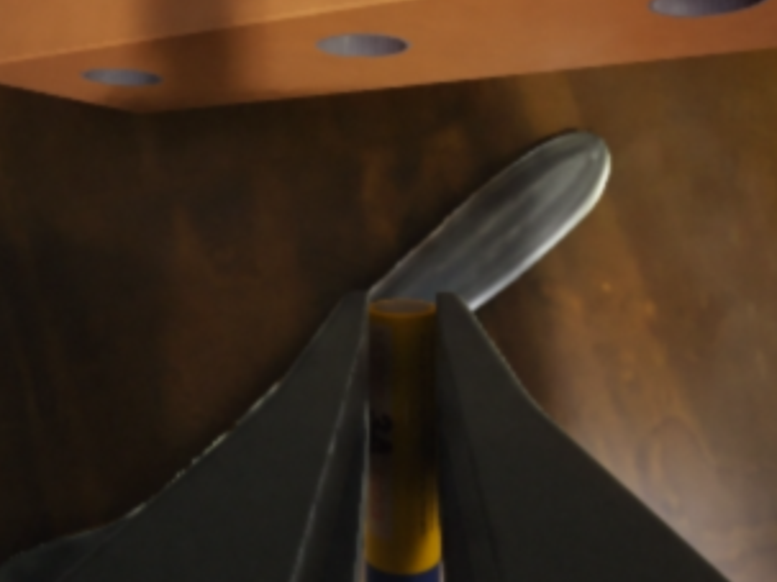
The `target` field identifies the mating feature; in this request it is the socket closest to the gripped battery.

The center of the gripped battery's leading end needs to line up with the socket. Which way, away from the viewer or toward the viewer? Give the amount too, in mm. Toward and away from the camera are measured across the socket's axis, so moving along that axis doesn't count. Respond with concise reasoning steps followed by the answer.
Leading end at (401, 306), socket at (363, 46)
Gap along the axis ≈ 35.0 mm
Pushed straight in, it lands at (401, 55)
Its miss has a component of 9.2 px away from the viewer
Scale that way ≈ 1.73 px/mm
Offset = 9.2 / 1.73 = 5.3 mm
Answer: toward, 5.3 mm

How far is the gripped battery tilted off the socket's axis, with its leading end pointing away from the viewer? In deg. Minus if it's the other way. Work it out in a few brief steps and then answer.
If it were straight, the gripped battery would be seen about 93° from end-on
It's seen about 103° from end-on
Its tail end leans 103 - 93 = 10° away from the viewer, so its leading end points toward the viewer
Answer: -10

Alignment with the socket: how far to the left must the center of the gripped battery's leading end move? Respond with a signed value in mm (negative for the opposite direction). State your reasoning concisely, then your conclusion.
Leading end at (401, 306), socket at (363, 46)
Gap along the axis ≈ 35.0 mm
Pushed straight in, it lands at (401, 55)
Its miss has a component of 37.8 px to the right
Scale that way ≈ 7.1 px/mm
Offset = 37.8 / 7.1 = 5.3 mm
Answer: 5.3

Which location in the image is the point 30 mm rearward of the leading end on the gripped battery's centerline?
(402, 529)

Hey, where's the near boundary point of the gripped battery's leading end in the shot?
(402, 315)

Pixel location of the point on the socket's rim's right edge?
(407, 46)

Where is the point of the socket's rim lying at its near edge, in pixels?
(362, 34)

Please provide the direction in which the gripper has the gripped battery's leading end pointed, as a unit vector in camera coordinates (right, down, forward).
[0.00, -1.00, 0.02]

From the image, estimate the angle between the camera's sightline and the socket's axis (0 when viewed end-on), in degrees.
76 degrees

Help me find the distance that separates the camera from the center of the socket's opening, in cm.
11.6 cm

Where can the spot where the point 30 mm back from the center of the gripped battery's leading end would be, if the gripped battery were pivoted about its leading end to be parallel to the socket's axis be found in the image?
(402, 545)
